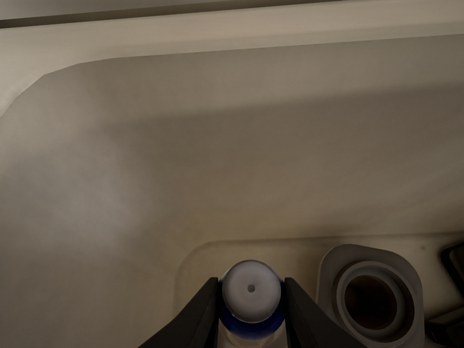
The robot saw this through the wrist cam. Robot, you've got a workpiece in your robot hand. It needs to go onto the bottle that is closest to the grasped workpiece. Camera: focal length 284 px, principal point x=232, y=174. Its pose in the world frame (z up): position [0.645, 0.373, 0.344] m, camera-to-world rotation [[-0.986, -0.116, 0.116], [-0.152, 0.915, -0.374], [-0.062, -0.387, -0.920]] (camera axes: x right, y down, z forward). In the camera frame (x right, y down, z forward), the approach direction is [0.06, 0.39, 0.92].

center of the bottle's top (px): x=248, y=324
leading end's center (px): x=251, y=303
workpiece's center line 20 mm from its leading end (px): x=251, y=294
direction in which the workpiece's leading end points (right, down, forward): [0.06, 0.53, 0.84]
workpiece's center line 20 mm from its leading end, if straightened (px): x=251, y=305
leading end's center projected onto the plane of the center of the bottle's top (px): x=251, y=301
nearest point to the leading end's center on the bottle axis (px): x=247, y=331
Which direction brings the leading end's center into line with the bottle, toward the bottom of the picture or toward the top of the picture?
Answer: down
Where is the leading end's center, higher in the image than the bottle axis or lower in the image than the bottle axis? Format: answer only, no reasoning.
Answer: higher
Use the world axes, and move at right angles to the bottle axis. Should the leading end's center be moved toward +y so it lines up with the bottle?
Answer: yes
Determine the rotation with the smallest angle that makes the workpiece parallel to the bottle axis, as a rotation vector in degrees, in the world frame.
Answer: [-9, -1, 0]
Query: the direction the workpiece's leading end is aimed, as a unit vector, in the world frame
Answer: [-0.02, 0.16, -0.99]
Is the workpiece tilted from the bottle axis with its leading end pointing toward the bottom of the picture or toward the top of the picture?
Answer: down
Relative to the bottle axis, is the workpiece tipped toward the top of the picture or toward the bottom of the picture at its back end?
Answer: up
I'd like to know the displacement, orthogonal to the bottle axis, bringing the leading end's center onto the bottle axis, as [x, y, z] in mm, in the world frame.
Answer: [0.2, 9.9, 0.0]
